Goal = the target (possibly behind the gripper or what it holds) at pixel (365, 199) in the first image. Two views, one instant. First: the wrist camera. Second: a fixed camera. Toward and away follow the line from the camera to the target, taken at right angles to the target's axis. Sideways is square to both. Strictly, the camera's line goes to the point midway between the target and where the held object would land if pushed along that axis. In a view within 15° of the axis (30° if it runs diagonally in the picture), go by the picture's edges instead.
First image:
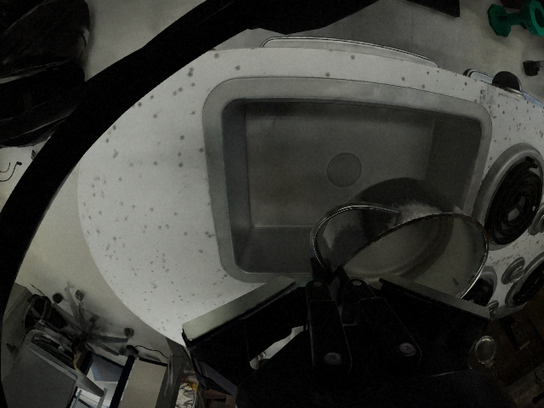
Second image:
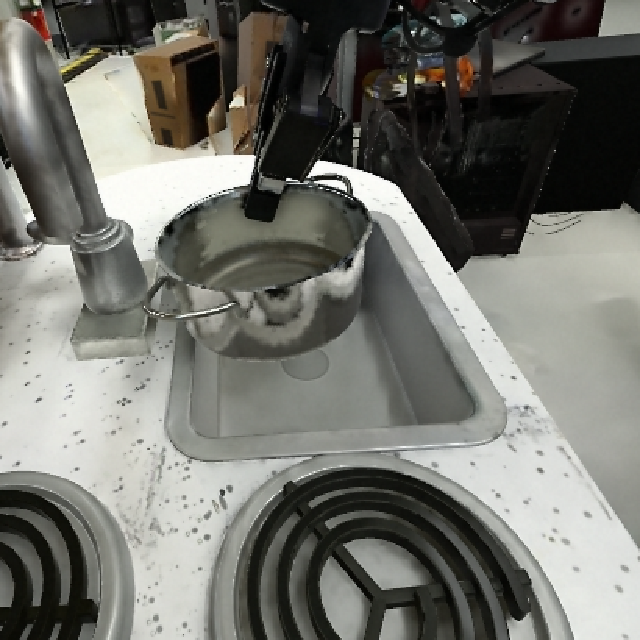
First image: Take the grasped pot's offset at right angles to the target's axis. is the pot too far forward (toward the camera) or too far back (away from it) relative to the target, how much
too far back, 33.4 mm

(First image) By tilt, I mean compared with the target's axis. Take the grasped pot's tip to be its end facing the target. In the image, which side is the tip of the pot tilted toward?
Right

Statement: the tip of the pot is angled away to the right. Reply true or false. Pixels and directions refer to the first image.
true

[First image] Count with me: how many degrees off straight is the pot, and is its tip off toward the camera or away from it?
3 degrees, toward the camera.

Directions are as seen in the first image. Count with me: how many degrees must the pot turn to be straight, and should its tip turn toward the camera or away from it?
3 degrees, away from the camera.
